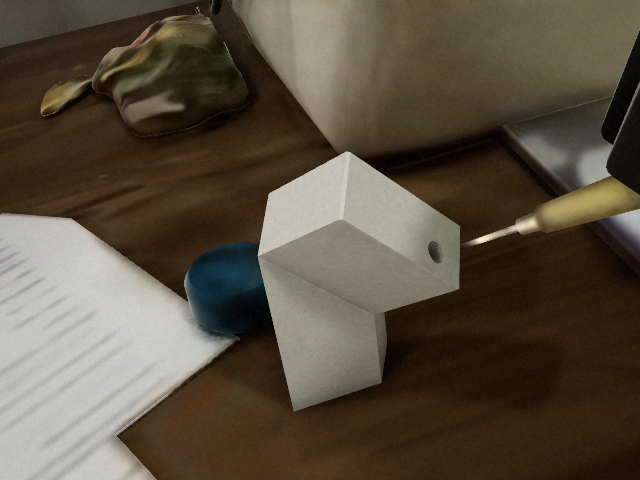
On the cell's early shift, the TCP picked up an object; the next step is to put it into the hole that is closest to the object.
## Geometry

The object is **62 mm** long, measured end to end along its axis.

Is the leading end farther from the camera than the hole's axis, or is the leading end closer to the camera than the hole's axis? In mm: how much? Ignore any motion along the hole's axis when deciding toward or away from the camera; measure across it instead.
8.9 mm farther

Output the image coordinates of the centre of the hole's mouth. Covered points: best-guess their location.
(435, 252)

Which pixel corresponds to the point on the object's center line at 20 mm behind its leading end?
(533, 222)

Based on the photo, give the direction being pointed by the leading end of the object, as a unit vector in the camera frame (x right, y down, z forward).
[-0.70, 0.29, 0.65]

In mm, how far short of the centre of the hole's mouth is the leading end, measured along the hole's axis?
0.9 mm

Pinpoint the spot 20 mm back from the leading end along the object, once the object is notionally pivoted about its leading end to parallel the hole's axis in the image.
(532, 221)

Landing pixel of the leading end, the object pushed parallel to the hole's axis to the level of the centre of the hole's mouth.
(456, 248)
